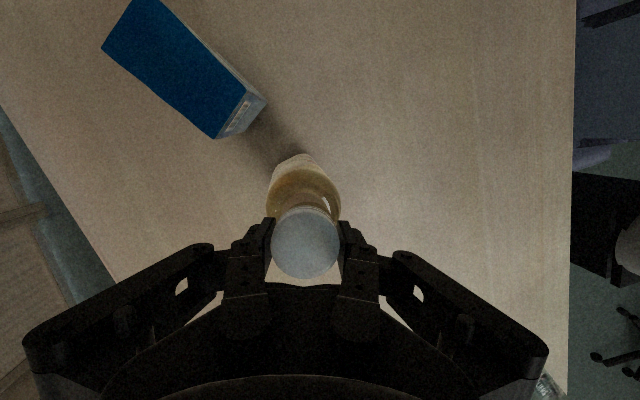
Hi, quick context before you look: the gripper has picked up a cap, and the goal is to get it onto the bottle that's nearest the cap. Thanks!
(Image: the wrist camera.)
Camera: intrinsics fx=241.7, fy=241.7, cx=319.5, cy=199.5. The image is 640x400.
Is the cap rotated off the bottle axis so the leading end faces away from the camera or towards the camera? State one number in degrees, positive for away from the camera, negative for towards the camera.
7
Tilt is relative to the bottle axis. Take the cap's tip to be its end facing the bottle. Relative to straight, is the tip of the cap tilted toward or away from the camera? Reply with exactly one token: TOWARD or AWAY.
AWAY
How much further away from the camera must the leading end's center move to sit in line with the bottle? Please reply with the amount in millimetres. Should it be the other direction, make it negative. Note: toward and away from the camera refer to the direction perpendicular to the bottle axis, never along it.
-4
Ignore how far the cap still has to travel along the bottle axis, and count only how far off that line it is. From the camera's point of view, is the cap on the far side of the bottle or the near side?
The far side
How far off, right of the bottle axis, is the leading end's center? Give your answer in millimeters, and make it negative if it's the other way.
-2
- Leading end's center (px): (305, 236)
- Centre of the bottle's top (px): (307, 227)
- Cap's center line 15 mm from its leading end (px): (305, 244)
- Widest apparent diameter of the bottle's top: 54 px
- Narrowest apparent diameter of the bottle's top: 50 px
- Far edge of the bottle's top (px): (310, 251)
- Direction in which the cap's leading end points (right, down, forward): [-0.05, -0.16, 0.99]
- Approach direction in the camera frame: [-0.11, -0.27, 0.96]
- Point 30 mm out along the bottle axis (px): (310, 248)
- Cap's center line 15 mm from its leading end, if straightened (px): (307, 247)
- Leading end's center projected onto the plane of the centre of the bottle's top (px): (305, 233)
